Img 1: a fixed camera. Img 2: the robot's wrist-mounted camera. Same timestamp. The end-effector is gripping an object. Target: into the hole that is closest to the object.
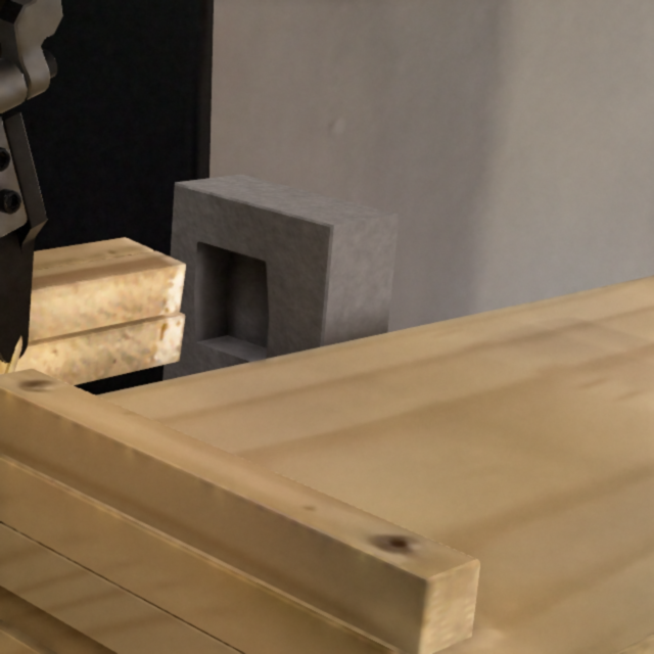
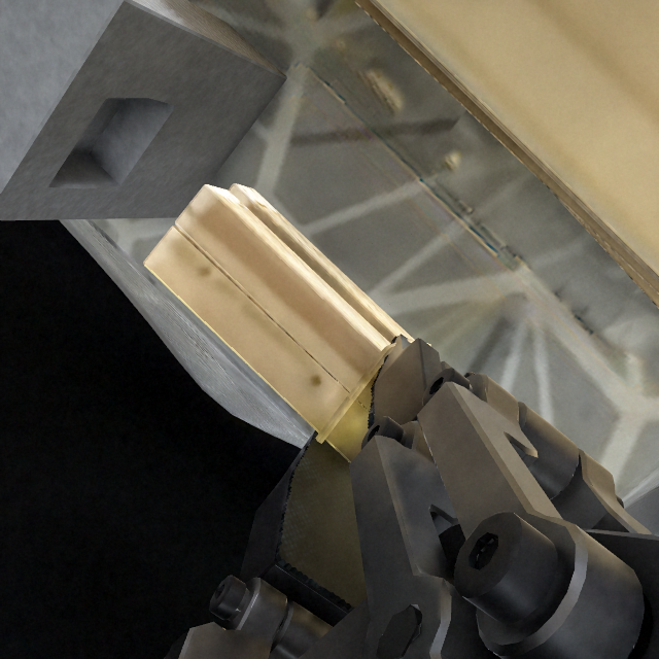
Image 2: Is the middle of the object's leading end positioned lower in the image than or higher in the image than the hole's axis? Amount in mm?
0.4 mm higher

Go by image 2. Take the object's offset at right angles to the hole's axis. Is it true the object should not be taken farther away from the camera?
No

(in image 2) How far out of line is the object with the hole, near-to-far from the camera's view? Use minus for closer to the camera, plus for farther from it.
-7.4 mm

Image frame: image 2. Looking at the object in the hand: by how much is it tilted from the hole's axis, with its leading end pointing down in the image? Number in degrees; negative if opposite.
0

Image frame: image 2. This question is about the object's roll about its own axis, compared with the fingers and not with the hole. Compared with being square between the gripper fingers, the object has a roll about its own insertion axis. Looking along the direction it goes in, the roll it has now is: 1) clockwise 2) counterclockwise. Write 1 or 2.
1

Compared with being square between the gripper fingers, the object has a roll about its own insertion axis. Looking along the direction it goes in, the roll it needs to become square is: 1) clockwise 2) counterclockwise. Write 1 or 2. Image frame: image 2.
2

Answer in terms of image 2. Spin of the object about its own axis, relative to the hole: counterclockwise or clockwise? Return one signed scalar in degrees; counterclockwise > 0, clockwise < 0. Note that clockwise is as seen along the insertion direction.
-5
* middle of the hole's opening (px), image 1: (231, 303)
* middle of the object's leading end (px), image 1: (153, 297)
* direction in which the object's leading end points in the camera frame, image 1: [0.65, -0.15, 0.74]
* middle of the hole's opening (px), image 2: (115, 144)
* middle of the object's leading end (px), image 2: (199, 222)
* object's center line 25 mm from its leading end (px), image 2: (274, 294)
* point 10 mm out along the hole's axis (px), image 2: (142, 170)
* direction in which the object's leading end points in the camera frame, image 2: [-0.72, -0.68, 0.12]
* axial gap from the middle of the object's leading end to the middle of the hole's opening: 32.5 mm
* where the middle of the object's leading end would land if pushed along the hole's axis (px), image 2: (105, 132)
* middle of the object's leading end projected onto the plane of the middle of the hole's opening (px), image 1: (240, 281)
